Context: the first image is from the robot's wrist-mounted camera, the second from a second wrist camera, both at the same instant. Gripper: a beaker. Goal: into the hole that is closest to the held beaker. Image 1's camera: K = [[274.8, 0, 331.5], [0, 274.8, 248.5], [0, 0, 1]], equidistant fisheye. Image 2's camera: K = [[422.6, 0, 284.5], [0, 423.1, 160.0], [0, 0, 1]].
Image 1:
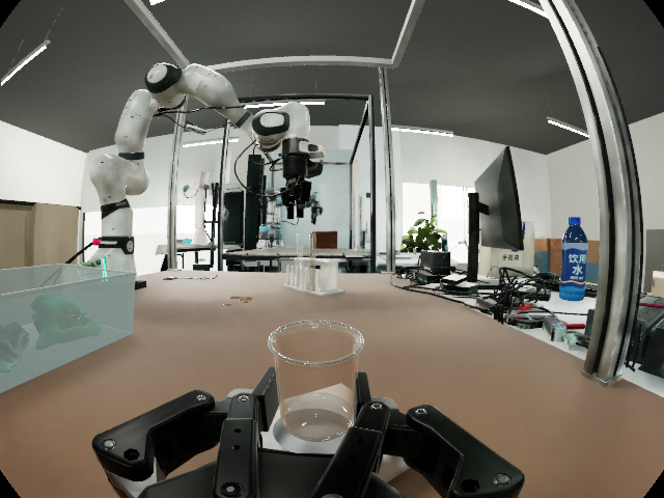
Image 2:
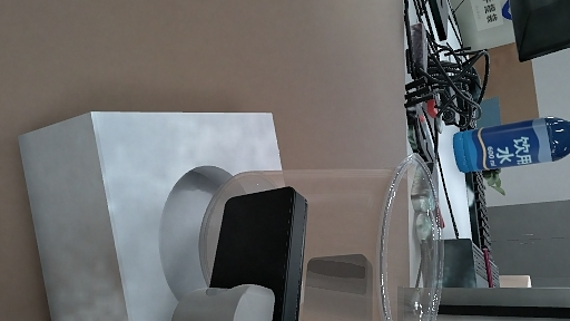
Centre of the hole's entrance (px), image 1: (312, 429)
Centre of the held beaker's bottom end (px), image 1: (317, 419)
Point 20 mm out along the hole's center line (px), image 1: (311, 404)
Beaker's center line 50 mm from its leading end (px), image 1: (315, 352)
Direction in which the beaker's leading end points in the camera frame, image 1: [-0.01, 0.99, 0.16]
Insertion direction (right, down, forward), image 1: [-0.01, 1.00, 0.02]
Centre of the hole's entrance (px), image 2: (215, 238)
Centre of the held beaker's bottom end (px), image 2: (241, 238)
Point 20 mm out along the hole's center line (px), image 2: (265, 235)
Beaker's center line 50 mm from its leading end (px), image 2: (386, 252)
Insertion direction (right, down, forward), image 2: [-0.85, 0.15, 0.50]
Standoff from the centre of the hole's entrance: 8.2 mm
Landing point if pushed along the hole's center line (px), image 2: (221, 239)
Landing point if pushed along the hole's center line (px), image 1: (317, 428)
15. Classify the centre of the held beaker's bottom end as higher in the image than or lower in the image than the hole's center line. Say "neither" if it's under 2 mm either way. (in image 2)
neither
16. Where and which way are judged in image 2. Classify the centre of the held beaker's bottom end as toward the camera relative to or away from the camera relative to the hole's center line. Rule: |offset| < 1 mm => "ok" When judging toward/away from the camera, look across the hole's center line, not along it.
Away
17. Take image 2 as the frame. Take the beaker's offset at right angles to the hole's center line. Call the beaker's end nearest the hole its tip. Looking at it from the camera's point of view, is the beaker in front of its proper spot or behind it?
behind
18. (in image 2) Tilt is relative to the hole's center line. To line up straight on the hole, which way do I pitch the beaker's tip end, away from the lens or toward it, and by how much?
Toward the lens, 3°
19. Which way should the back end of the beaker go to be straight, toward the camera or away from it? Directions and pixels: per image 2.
Away from the camera, by 3°.
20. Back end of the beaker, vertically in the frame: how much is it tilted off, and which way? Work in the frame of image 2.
7°, down
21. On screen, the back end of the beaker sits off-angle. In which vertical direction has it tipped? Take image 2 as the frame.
Down
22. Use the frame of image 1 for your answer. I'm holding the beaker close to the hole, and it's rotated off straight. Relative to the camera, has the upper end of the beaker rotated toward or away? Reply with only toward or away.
toward
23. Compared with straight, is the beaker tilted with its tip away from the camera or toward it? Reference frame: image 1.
It's tilted with its tip away from the camera.
